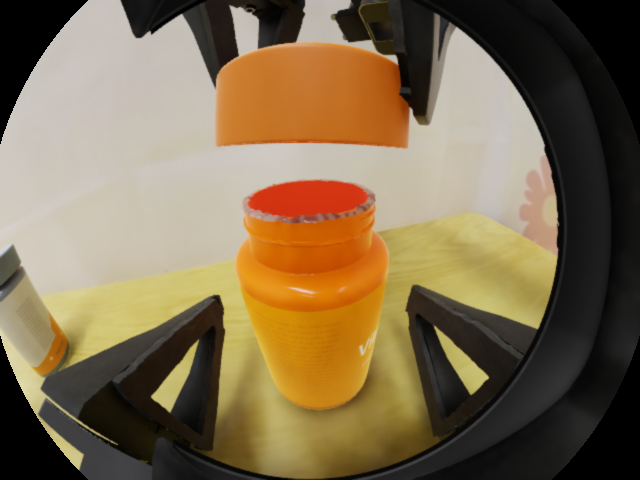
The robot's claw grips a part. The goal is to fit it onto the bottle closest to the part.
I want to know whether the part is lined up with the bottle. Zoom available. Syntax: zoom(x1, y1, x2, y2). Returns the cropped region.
zoom(180, 10, 460, 290)
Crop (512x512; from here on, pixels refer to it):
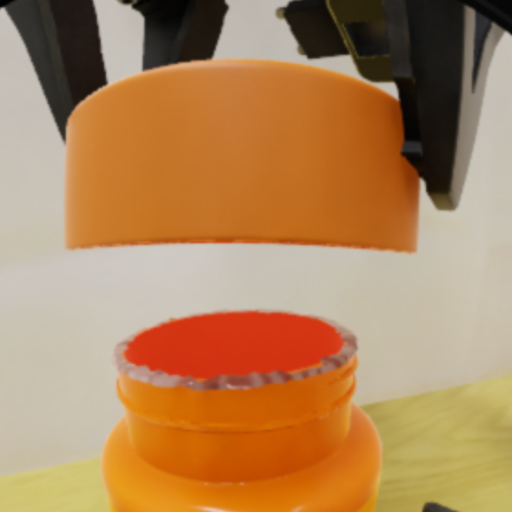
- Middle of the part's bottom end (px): (240, 242)
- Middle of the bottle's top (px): (235, 335)
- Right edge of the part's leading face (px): (403, 253)
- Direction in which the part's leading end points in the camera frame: [-0.02, 0.91, 0.41]
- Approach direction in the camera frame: [0.04, 0.88, 0.47]
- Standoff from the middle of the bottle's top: 1.53 cm
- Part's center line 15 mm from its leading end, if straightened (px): (236, 143)
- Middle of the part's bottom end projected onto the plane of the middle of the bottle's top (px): (245, 340)
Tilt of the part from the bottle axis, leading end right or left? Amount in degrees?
Left, 3°
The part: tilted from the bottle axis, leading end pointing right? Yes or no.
No
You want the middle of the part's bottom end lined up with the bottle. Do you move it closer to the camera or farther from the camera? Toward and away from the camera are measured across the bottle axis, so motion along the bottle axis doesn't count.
Farther
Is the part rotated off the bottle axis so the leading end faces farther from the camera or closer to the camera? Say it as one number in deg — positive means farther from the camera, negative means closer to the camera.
-4
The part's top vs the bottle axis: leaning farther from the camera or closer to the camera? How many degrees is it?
Farther, 4°
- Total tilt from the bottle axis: 5°
